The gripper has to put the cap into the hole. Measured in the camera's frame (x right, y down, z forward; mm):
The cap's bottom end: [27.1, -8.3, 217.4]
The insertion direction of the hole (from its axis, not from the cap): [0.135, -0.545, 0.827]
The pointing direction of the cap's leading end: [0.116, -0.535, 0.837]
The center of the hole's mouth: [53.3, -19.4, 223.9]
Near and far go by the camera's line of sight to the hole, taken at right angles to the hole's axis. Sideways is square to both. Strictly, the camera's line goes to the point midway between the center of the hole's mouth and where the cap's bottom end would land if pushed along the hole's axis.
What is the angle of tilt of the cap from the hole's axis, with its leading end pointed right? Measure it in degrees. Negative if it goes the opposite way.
-1

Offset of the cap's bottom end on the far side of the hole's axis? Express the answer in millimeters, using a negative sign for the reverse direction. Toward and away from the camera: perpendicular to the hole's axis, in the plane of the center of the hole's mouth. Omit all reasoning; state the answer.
+2.6

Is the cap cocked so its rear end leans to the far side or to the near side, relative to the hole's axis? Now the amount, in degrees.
1° to the near side

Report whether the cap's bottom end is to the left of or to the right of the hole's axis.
Left
